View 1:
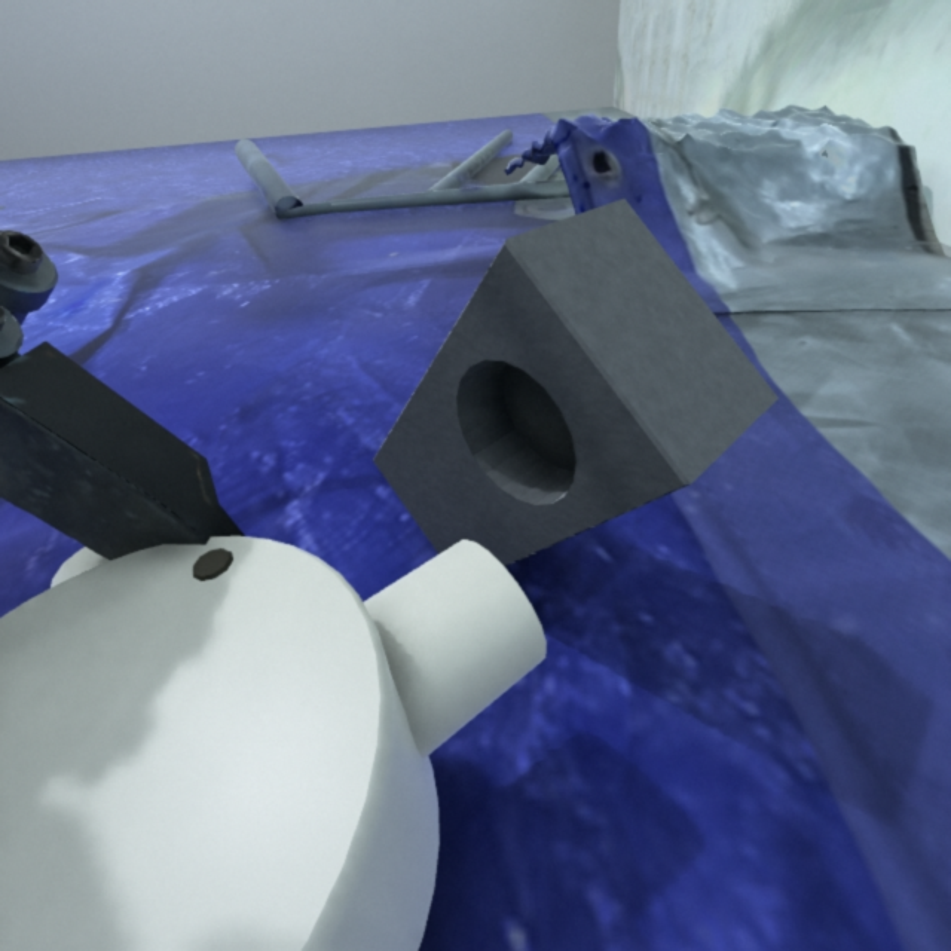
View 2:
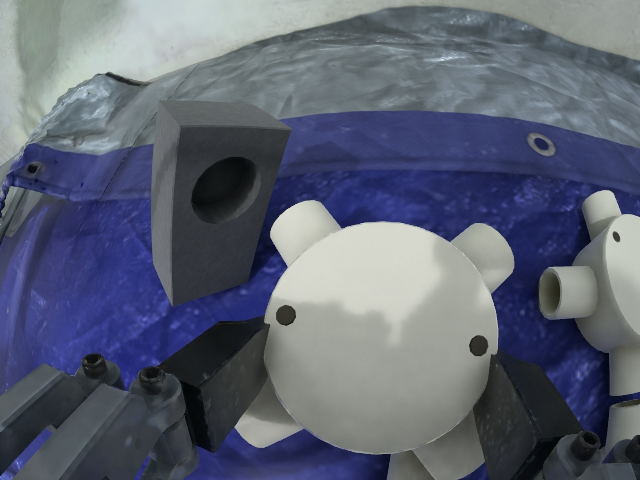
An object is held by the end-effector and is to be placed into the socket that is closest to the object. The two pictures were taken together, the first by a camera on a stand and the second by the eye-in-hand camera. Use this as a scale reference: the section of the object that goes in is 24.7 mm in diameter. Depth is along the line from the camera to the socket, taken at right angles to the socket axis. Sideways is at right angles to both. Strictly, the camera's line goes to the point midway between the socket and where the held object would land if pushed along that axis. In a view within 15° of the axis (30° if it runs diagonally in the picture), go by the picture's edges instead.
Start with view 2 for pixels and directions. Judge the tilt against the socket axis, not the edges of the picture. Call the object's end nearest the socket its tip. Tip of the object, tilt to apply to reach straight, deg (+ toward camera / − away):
-3.6°
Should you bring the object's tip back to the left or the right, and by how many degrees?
The left, 8.8°
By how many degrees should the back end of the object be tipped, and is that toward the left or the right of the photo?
8.8°, toward the right.
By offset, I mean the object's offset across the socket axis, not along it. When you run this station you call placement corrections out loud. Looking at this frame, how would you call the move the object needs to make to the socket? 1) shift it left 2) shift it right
1
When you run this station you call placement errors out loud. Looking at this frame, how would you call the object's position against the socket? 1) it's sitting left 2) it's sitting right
2
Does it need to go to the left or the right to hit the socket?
left
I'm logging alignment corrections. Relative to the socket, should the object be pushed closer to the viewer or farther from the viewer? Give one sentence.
It should be pushed closer to the viewer.
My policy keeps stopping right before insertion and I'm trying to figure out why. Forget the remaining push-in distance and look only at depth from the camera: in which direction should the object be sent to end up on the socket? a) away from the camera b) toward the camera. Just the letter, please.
b
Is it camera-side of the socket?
No.
